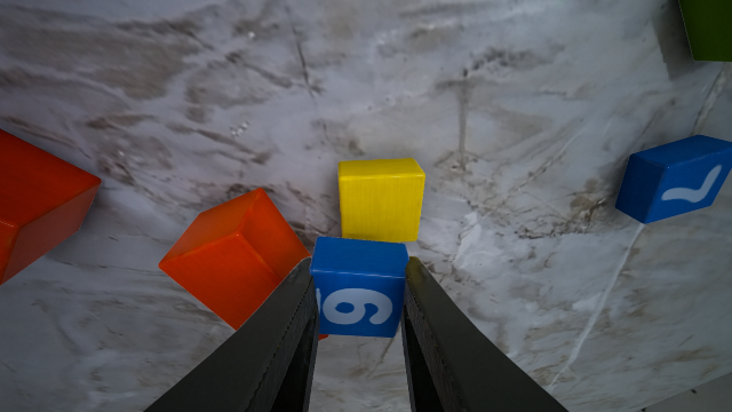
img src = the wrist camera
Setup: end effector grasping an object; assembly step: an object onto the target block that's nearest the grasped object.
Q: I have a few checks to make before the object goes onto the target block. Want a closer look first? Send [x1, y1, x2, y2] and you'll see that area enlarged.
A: [200, 90, 460, 350]
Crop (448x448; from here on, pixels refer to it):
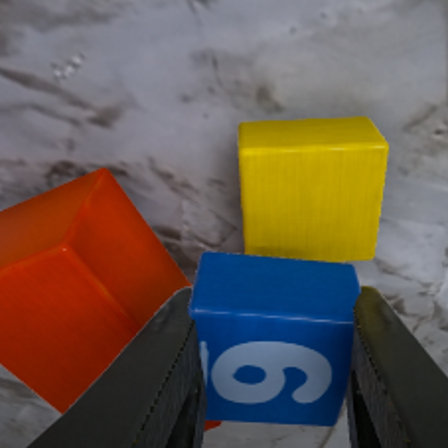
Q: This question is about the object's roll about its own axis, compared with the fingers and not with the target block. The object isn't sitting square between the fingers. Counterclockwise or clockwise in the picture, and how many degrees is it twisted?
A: Clockwise, 7°
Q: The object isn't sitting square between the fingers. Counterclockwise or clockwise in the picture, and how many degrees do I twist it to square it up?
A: Counterclockwise, 7°
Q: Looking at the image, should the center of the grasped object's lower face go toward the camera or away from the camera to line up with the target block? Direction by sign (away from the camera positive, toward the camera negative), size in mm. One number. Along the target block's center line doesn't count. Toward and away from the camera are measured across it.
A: -12.7
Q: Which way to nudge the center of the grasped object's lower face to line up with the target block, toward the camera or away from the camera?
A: Toward
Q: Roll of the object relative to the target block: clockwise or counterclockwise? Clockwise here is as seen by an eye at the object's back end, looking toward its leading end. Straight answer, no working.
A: Clockwise
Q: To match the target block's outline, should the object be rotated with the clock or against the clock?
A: against
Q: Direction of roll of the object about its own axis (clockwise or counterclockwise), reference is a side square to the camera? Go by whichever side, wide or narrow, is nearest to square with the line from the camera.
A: Clockwise
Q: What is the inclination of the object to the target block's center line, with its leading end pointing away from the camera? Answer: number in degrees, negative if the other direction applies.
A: 1
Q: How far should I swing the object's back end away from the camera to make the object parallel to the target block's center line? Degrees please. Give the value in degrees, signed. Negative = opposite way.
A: 1
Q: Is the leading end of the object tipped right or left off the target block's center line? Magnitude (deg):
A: 4° right
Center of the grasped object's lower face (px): (270, 310)
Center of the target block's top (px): (313, 211)
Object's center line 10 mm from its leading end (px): (270, 352)
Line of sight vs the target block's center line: 35°
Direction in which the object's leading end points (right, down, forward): [-0.03, -0.52, 0.85]
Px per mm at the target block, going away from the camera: 4.1
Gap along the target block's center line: 11.9 mm
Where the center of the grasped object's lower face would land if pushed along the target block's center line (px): (266, 269)
